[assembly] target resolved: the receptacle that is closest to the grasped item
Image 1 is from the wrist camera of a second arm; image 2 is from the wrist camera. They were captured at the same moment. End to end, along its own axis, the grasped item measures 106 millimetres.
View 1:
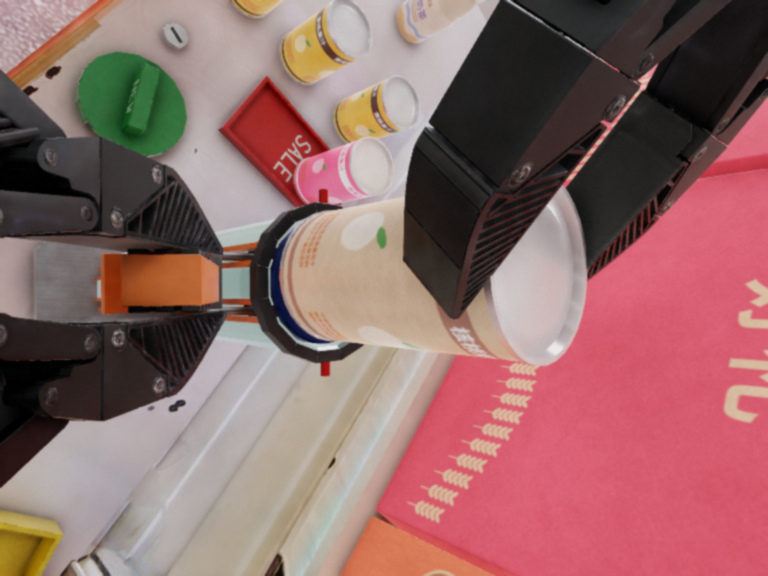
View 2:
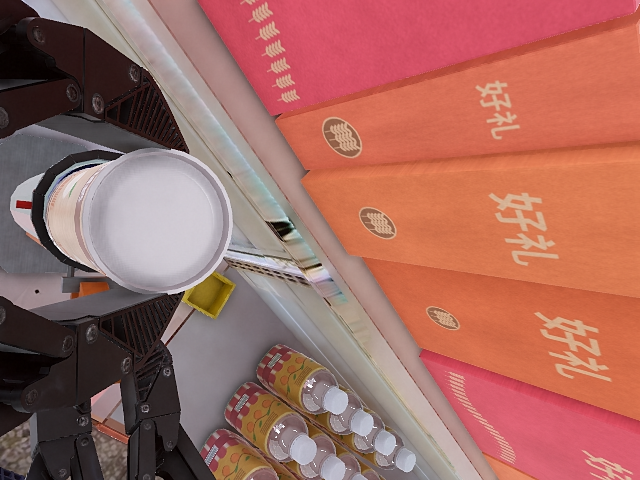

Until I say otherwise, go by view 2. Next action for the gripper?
Shift the grasped item 3.2 mm to the right and 3.0 mm toward the top of the picture. Then push it straight in.

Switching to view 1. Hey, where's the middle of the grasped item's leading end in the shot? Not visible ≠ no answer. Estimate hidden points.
(335,275)

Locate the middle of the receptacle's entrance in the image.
(328,282)

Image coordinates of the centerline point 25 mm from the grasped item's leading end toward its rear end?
(371,274)

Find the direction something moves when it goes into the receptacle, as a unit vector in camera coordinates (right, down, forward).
[-0.68, 0.01, 0.73]

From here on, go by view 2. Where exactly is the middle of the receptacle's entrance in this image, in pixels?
(105,212)

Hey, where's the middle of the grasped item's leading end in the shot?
(104,217)

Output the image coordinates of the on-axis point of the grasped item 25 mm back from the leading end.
(115,218)

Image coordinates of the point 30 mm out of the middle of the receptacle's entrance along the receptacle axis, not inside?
(118,213)

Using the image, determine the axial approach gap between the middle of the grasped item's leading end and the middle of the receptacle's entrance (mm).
9.7

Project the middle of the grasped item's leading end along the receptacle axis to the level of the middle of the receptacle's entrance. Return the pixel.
(100,217)

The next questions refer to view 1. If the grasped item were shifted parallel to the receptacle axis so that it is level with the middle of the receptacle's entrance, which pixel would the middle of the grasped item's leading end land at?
(323,276)

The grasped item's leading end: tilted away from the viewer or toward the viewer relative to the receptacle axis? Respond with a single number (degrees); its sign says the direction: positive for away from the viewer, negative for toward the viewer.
-1
